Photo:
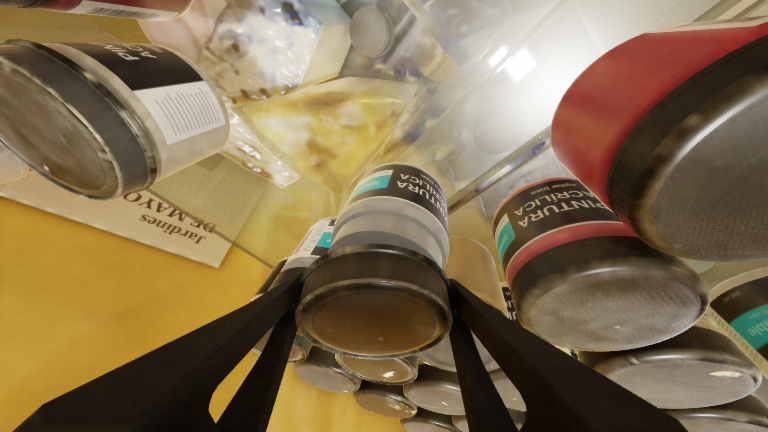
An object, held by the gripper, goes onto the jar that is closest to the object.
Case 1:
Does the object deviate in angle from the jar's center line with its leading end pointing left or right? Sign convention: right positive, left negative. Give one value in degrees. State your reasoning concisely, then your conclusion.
Leading end at [375, 296]
10 mm back along its center line: [374, 316]
If it were straight, that would be at [370, 315]
The difference has a component of 4.0 px right
At about 2.24 px/mm, that's 4.0 / 2.24 = 1.8 mm
Its back end leans asin(1.8 / 10) = 10° that way, so its leading end points left
So: -10
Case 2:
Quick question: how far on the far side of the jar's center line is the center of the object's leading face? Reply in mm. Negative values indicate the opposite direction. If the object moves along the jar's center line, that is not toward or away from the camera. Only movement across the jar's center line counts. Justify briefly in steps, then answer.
Leading end at [375, 296], jar at [381, 276]
Gap along the axis ≈ 11.7 mm
Pushed straight on, it lands at [380, 277]
Its miss has a component of 1.3 px away from the camera
Scale that way ≈ 1.22 px/mm
Offset = 1.3 / 1.22 = 1.1 mm
So: 1.1
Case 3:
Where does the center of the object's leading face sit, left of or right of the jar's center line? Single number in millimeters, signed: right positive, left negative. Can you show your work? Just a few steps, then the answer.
Leading end at [375, 296], jar at [381, 276]
Gap along the axis ≈ 11.7 mm
Pushed straight on, it lands at [380, 277]
Its miss has a component of 1.2 px left
Scale that way ≈ 1.92 px/mm
Offset = 1.2 / 1.92 = 0.6 mm
So: -0.6
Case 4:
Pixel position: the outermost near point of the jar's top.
[392, 232]
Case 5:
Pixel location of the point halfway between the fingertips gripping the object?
[375, 285]
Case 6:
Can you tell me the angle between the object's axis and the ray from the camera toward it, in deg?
57°
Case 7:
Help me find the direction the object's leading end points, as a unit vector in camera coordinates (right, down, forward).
[0.01, -0.61, 0.79]
